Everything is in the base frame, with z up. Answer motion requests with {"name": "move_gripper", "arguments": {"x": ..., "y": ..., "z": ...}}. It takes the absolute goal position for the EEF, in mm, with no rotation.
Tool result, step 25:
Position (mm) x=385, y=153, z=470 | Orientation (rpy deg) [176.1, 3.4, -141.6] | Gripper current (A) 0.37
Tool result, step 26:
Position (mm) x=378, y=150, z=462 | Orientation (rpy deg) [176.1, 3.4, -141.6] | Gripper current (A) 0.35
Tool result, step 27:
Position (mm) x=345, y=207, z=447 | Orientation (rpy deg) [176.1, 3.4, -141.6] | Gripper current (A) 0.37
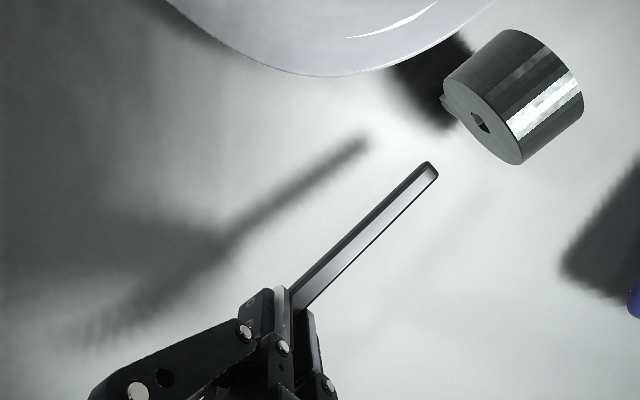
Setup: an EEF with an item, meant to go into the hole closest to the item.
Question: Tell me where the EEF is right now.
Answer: x=345, y=207, z=447
